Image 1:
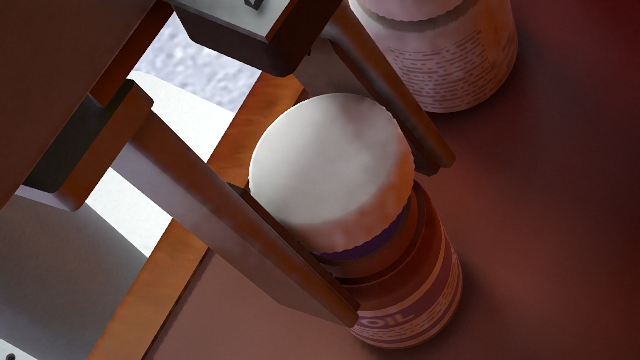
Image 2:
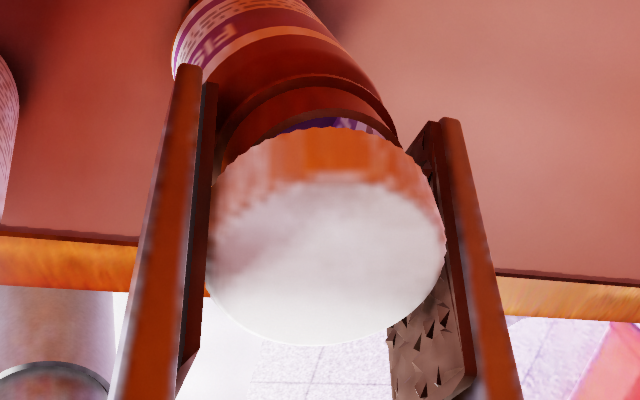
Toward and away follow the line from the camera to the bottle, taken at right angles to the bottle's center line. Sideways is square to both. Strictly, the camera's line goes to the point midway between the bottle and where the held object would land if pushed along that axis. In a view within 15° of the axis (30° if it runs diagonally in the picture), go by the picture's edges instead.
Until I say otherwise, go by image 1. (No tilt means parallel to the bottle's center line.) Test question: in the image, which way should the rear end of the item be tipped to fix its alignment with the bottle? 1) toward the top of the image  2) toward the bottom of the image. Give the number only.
2
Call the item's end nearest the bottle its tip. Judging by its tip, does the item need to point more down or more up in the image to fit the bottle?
up
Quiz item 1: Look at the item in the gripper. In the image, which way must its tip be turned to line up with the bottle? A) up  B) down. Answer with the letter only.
A
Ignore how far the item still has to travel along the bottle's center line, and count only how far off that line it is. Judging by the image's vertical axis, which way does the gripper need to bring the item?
Down
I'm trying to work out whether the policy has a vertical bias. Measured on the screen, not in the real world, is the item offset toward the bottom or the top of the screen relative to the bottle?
Top
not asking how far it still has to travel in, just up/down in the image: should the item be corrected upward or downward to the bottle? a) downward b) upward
a
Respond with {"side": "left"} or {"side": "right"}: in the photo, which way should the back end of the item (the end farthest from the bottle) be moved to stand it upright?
{"side": "right"}
